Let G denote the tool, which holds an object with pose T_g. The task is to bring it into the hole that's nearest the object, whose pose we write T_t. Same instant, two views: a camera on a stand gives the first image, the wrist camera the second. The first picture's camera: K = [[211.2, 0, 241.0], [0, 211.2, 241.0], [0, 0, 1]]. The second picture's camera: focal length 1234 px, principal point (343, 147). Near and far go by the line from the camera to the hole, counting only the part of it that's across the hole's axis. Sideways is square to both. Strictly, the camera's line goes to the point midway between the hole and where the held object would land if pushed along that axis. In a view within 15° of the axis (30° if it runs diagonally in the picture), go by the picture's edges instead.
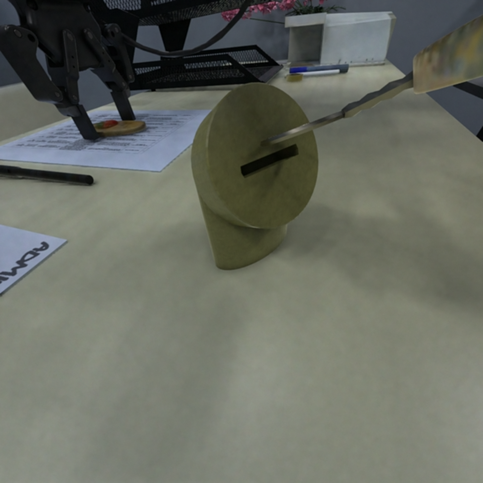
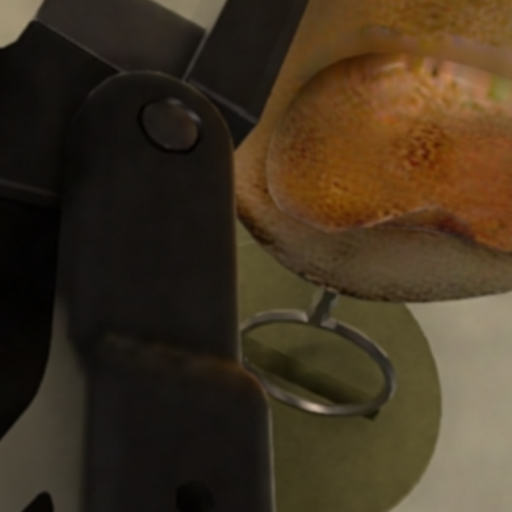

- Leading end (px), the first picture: (274, 138)
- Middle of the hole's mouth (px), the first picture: (271, 159)
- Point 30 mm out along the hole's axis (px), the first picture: (347, 134)
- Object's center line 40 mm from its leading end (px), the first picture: (402, 92)
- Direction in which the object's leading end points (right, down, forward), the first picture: [-0.49, -0.19, 0.85]
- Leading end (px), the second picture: (280, 399)
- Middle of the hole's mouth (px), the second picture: (303, 375)
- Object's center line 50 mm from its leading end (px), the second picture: (427, 247)
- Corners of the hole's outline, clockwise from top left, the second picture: (229, 327), (383, 401), (376, 423), (220, 349)
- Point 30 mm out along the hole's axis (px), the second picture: (375, 298)
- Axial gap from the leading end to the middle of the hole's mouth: 1.6 mm
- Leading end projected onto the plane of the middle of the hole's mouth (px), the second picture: (276, 402)
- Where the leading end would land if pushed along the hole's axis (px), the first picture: (271, 140)
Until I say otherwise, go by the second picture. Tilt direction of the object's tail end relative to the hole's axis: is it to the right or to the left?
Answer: Right
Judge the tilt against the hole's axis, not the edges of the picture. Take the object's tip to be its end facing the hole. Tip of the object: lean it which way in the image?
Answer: Right
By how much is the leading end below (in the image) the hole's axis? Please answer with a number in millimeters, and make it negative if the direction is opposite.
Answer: +5.2
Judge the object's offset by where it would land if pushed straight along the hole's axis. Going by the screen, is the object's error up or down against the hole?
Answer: The error is down on the screen.
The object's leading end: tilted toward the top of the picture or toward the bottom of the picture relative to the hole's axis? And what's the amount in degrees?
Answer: Down, 3°
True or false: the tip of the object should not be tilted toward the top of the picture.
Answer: False
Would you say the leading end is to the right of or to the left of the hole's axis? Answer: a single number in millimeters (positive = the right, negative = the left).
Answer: -4.4
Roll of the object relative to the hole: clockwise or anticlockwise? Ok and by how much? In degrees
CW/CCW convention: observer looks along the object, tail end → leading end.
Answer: 0°
